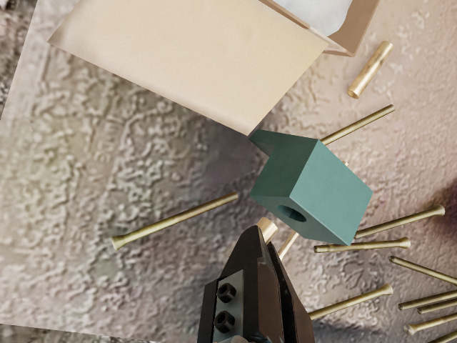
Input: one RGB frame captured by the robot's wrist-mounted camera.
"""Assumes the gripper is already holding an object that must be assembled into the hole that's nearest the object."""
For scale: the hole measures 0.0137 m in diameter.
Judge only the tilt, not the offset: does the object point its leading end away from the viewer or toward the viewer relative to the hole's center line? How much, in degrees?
Away, 2.3°
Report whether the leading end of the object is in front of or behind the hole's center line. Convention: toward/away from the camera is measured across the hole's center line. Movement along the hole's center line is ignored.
In front
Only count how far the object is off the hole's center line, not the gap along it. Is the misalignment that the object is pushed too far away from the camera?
No
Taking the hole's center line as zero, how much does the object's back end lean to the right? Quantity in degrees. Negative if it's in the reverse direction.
-12.2
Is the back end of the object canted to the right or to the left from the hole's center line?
Left
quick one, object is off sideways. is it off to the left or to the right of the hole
to the left
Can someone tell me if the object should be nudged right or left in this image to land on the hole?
It should be nudged right.
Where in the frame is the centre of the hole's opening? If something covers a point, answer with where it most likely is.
(291, 213)
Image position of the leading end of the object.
(270, 224)
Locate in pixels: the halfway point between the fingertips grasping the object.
(257, 233)
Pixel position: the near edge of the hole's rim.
(294, 209)
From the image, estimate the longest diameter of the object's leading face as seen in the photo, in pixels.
21 px
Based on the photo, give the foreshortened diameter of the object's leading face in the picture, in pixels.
6 px
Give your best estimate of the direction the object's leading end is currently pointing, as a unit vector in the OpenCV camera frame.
[0.65, -0.69, 0.30]
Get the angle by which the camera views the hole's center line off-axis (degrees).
73.0°
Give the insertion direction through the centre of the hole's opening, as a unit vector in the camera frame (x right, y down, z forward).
[0.48, -0.82, 0.31]
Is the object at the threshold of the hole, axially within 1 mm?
No
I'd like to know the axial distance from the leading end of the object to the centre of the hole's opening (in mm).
11.2 mm
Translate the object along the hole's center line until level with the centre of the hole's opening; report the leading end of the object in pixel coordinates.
(282, 200)
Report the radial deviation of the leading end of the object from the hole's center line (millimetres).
12.0 mm
